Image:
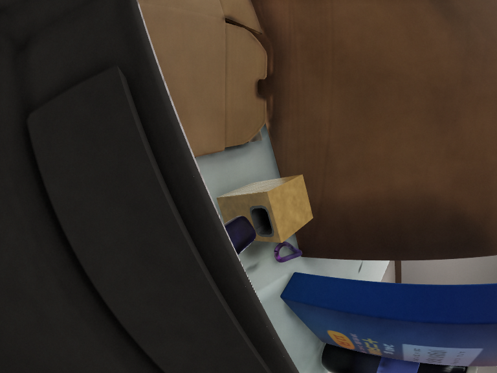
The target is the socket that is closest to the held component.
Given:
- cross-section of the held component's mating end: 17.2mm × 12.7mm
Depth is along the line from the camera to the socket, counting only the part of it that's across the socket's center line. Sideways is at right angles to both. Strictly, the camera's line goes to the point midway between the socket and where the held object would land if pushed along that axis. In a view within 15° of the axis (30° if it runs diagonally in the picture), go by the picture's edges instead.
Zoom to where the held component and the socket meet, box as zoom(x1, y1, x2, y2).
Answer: zoom(210, 150, 310, 250)
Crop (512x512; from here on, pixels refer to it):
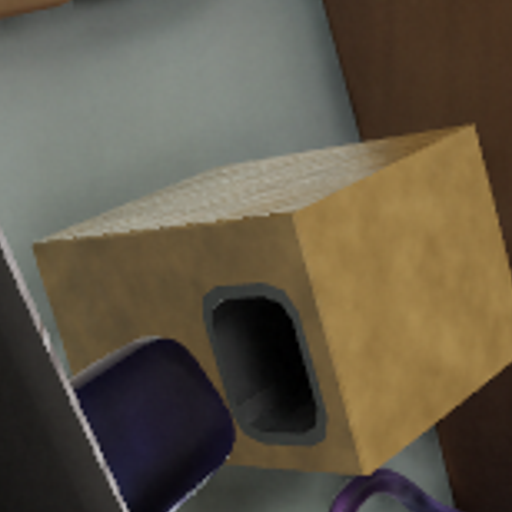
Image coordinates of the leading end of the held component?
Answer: (185, 391)
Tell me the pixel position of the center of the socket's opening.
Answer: (263, 366)
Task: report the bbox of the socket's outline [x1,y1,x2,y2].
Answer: [212, 297, 317, 433]
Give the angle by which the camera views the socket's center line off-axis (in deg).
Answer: 49
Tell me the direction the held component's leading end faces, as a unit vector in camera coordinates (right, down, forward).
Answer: [0.57, -0.36, 0.74]
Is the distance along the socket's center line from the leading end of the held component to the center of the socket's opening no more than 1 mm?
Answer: no
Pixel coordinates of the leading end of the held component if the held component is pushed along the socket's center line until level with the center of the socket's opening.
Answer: (308, 319)
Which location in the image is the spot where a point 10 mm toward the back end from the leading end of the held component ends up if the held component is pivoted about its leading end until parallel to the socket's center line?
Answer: (119, 428)
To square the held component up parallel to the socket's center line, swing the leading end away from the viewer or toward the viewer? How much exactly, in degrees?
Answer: 4° toward
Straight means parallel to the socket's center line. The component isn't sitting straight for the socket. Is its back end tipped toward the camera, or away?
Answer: Toward
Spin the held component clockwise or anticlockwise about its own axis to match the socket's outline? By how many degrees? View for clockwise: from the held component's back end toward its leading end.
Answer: 18° clockwise
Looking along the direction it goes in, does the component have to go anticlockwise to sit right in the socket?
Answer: No
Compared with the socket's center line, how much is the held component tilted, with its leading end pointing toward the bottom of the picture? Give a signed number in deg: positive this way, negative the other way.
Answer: -8
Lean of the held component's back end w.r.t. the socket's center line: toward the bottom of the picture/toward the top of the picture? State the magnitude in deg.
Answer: 8° down
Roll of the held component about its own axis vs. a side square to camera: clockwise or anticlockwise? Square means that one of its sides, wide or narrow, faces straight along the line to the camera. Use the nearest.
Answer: clockwise
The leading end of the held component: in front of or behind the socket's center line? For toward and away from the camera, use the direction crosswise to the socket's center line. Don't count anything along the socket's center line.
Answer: in front
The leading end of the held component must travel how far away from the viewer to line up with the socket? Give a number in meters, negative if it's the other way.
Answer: 0.0115
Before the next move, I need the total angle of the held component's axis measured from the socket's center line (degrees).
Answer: 9
